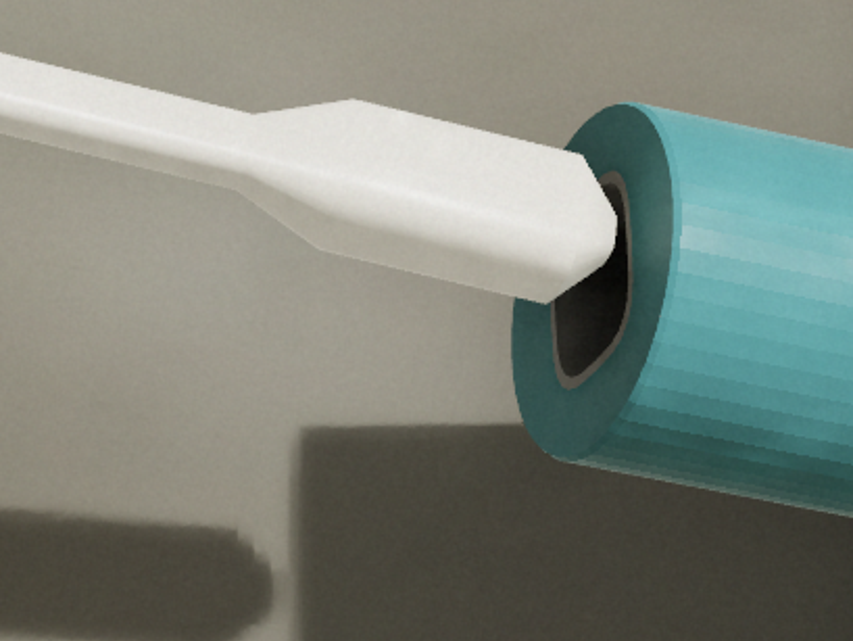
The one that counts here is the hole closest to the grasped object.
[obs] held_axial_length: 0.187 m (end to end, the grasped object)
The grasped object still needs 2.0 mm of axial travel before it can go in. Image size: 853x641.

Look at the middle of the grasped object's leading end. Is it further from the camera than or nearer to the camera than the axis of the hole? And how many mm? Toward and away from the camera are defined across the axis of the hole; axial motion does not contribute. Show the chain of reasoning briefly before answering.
Leading end at [607, 240], hole at [590, 280]
Gap along the axis ≈ 2.0 mm
Pushed straight in, it lands at [628, 244]
Its miss has a component of 30.2 px nearer to the camera
Scale that way ≈ 4.94 px/mm
Offset = 30.2 / 4.94 = 6.1 mm
Answer: 6.1 mm nearer
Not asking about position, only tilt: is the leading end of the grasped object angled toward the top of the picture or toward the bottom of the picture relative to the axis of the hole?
Down
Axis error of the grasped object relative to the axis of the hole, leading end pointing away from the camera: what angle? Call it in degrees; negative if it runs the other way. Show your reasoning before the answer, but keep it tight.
If it were straight, the grasped object would be seen about 65° from end-on
It's seen about 75° from end-on
Its rear end leans 75 - 65 = 10° further from the camera, so its leading end points nearer to the camera
Answer: -10
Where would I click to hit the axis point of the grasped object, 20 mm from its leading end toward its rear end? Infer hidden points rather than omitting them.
[382, 185]
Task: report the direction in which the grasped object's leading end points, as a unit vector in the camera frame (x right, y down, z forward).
[0.94, 0.23, 0.24]
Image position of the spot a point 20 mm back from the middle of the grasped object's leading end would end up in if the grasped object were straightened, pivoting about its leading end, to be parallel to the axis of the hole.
[392, 195]
